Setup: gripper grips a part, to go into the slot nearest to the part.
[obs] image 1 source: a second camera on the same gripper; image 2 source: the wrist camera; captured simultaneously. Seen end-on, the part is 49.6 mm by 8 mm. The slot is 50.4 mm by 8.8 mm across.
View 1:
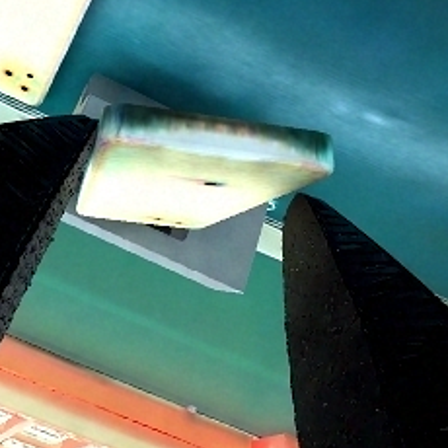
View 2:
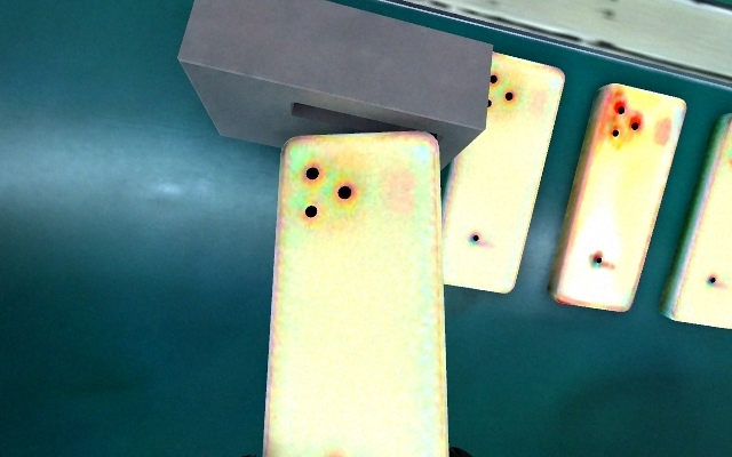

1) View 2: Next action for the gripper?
Swing the part's rear end 8° left, pivoting on its leading end. Roll it 16° clockwise, as seen from its rear end. Move the part 2.1 mm right and 2.1 mm away from the camera. Then slide it straight in.
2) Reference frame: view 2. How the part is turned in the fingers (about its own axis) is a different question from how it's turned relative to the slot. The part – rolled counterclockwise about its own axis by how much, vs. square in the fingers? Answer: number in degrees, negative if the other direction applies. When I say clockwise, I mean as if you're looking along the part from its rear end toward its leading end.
12
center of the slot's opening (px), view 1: (133, 206)
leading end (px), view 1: (140, 212)
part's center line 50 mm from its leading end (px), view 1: (162, 192)
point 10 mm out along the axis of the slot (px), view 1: (139, 204)
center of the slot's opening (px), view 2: (367, 125)
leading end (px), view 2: (359, 136)
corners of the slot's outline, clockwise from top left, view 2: (290, 101), (445, 135), (435, 146), (291, 115)
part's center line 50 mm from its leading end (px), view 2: (356, 295)
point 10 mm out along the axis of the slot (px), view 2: (363, 153)
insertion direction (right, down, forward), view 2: [0.15, -0.97, 0.20]
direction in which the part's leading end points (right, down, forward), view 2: [0.01, -0.98, 0.19]
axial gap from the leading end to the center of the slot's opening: 5.5 mm
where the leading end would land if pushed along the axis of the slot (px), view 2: (361, 121)
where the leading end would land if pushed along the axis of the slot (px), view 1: (136, 213)
